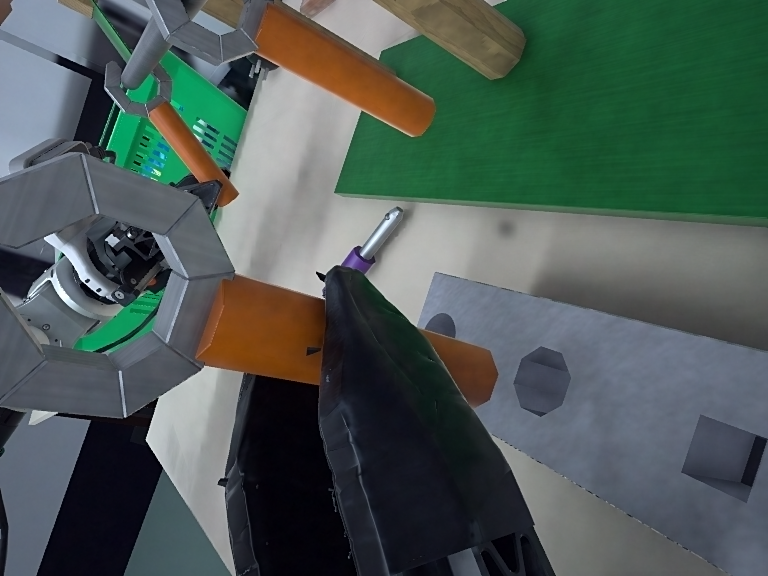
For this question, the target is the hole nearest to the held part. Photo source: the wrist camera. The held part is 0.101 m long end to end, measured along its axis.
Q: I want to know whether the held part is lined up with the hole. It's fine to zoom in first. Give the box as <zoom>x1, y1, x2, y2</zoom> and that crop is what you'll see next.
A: <zoom>430, 280, 640, 490</zoom>
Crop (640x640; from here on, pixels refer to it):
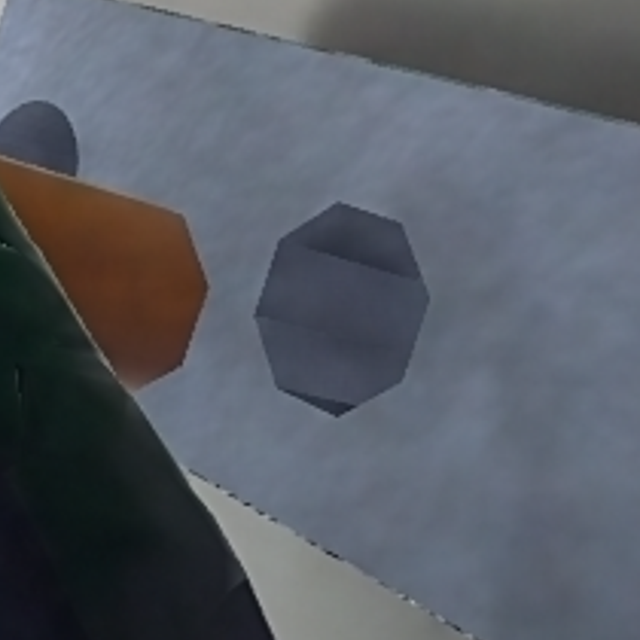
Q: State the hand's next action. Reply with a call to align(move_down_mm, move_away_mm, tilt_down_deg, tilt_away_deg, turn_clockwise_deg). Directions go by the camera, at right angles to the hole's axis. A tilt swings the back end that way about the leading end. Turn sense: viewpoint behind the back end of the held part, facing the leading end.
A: align(-3.4, 2.0, 0, 8, 0)
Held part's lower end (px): [125, 294]
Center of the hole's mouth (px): [337, 307]
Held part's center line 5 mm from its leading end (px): [85, 284]
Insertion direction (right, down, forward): [0.81, 0.27, 0.53]
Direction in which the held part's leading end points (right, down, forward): [0.73, 0.25, 0.64]
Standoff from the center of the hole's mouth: 26.8 mm
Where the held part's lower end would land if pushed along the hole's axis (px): [346, 350]
